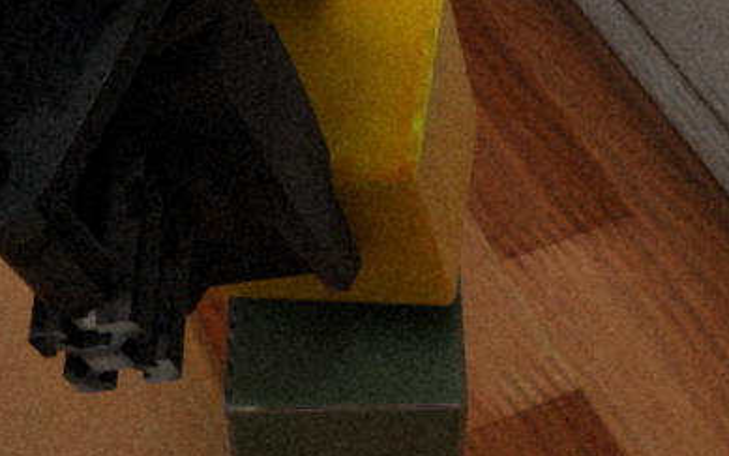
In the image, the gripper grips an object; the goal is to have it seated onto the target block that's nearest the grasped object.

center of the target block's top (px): [344, 307]
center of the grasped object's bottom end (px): [353, 208]
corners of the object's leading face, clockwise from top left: [263, 116], [479, 118], [455, 312], [223, 302]
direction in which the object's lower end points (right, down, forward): [0.22, 0.57, 0.79]
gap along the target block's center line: 6 mm
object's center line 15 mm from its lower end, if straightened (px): [351, 128]
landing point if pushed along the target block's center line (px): [354, 238]
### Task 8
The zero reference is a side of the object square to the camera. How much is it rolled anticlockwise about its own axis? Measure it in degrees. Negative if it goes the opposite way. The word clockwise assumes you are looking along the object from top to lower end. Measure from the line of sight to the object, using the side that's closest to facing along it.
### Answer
-26
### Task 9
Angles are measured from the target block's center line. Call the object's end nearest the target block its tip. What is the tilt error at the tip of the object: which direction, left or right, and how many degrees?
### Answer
Right, 11°
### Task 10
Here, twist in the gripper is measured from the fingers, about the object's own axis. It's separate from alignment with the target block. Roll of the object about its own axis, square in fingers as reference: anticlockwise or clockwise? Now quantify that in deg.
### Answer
8 deg clockwise
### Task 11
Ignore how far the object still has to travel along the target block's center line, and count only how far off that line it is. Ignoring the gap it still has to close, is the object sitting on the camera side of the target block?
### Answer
No
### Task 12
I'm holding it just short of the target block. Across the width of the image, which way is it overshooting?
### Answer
To the right.
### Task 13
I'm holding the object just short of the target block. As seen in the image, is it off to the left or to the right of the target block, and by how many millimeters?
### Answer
To the right, 2 mm
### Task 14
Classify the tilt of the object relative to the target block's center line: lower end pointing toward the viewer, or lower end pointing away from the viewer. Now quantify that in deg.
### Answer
7 deg away
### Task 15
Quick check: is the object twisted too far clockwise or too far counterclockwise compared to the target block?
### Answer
clockwise
